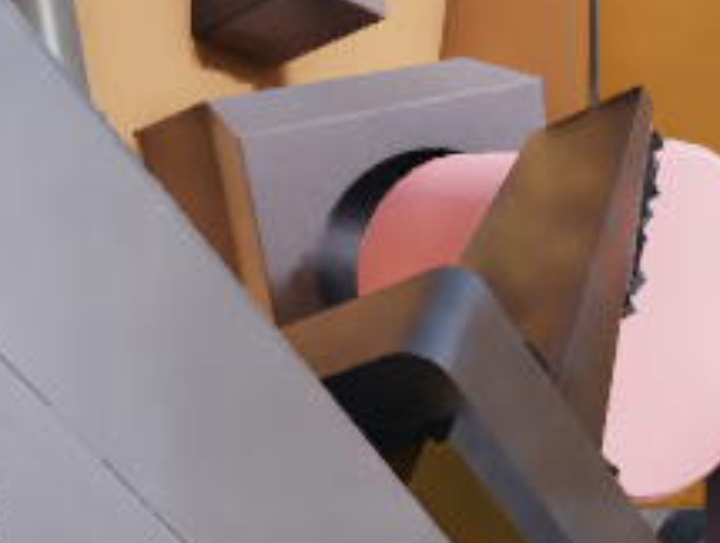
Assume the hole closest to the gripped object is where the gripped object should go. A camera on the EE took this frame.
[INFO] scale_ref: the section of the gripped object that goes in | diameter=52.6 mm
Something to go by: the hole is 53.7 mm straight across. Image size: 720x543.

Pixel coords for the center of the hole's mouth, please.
(426, 253)
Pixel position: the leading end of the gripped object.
(466, 264)
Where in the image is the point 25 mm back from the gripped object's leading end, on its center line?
(520, 279)
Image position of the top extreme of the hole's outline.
(421, 148)
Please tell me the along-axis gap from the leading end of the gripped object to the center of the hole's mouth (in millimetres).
16.4
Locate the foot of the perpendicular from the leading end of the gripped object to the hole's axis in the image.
(451, 275)
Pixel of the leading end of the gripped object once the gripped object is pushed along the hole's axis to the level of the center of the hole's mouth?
(440, 244)
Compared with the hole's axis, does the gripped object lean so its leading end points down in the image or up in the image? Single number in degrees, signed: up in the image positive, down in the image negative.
-11
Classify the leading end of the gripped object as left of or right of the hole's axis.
right
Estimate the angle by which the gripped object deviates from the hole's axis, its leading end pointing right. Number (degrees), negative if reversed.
-4
